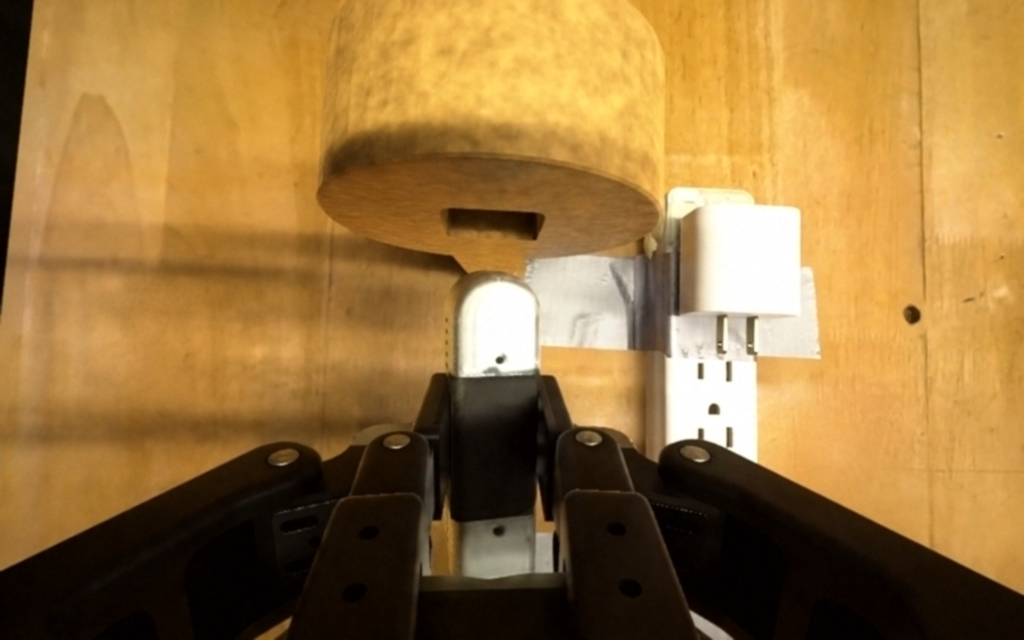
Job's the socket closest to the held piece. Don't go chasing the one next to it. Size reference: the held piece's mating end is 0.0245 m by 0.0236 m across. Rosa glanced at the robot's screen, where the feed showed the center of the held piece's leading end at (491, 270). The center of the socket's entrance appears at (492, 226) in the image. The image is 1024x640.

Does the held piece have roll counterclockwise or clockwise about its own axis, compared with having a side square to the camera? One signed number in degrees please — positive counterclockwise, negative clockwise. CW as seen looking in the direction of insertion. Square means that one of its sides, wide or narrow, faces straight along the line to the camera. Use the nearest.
-10.2

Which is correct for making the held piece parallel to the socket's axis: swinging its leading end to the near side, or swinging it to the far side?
Far side

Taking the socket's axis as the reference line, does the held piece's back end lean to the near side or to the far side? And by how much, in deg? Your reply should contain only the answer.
Far side, 10.6°

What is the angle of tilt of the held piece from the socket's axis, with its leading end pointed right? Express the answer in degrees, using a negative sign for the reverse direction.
-1.7

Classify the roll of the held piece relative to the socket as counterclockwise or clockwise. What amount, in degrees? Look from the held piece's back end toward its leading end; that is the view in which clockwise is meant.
Clockwise, 9.9°

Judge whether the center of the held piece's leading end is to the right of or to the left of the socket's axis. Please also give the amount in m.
0.000 m

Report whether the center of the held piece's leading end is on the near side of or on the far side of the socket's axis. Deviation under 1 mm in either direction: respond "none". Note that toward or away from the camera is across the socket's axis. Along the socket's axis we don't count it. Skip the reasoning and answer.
Near side

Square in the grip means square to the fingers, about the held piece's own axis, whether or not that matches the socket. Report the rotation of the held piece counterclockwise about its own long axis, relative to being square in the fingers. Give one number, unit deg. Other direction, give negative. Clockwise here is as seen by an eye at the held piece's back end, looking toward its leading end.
-10.3

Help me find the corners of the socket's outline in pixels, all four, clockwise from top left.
(436, 207), (548, 212), (536, 240), (447, 236)

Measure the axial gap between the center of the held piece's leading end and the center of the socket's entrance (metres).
0.014 m

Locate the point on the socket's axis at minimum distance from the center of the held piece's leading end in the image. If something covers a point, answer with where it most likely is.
(490, 273)

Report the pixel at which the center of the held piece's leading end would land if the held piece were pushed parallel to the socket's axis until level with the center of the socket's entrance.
(493, 220)

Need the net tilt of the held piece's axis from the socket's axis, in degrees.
10.7°
